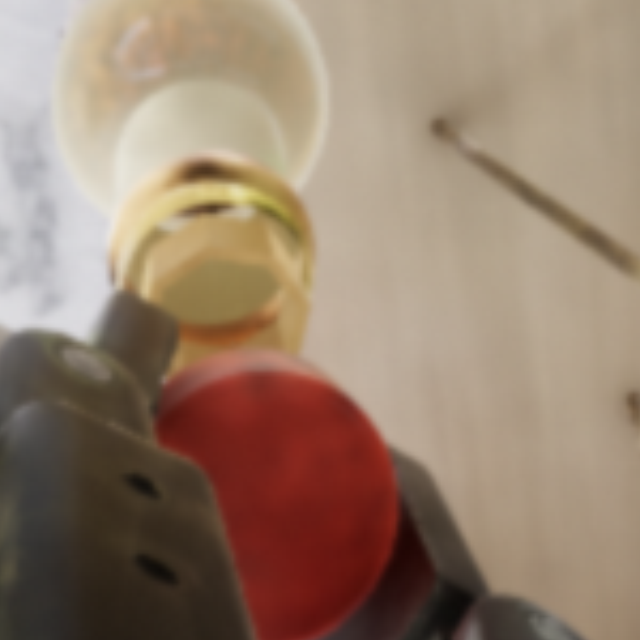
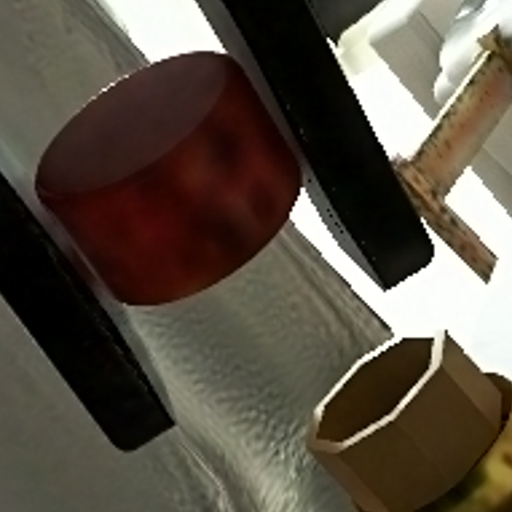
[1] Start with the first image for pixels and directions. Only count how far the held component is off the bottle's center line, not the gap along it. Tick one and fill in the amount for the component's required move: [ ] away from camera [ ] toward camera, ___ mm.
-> Toward camera, 4 mm
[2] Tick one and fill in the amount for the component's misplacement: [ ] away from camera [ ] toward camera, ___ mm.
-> Away from camera, 4 mm
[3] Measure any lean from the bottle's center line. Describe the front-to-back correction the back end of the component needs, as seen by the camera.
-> Leaning away from the camera
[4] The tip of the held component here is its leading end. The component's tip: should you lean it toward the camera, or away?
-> toward
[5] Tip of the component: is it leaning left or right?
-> Left.
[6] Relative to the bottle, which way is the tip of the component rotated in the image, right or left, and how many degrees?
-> Left, 5 degrees
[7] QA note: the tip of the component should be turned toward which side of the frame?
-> Right
